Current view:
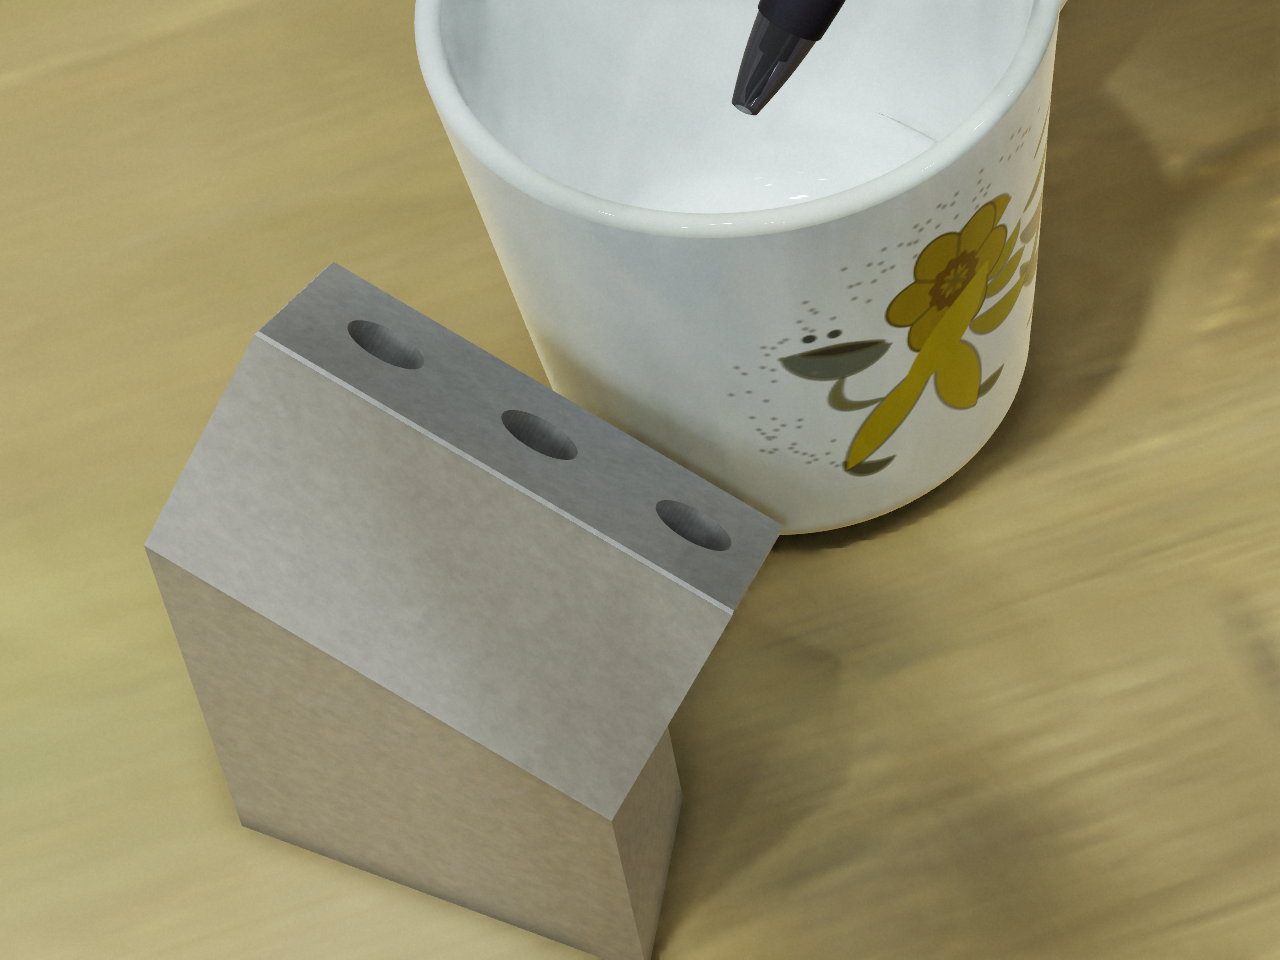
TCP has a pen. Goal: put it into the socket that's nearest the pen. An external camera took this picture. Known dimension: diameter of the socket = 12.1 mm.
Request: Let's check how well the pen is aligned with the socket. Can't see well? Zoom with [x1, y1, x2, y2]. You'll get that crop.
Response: [310, 0, 900, 590]
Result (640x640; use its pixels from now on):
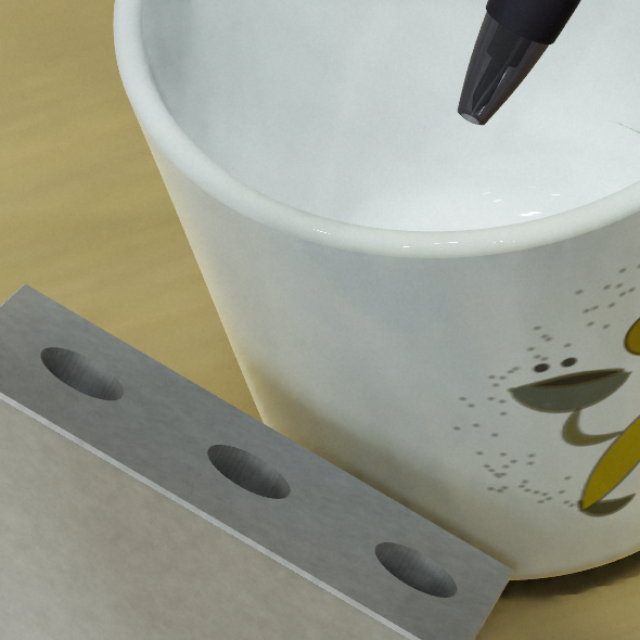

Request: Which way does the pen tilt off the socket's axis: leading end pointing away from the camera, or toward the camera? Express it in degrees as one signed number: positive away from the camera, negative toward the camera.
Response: 1

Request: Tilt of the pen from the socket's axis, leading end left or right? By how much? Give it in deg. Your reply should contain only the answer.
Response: 1° right

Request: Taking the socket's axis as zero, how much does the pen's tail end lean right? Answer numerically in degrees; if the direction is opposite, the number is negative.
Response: -1

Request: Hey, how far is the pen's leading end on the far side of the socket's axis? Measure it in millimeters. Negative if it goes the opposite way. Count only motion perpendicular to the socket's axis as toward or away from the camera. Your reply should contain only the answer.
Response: 2.5

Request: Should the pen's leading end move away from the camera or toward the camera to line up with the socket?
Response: toward

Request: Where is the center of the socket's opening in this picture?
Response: [249, 471]

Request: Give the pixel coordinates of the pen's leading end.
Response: [470, 118]

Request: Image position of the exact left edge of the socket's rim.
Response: [208, 449]

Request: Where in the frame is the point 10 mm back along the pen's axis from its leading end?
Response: [505, 51]

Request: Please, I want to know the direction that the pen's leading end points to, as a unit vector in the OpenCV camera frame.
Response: [-0.44, 0.82, 0.38]

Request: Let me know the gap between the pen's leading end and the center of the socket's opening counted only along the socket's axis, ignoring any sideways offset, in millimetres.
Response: 55.5

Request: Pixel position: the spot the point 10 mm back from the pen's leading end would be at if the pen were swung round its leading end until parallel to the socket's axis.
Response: [507, 52]

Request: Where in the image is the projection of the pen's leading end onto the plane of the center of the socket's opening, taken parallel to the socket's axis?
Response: [270, 475]
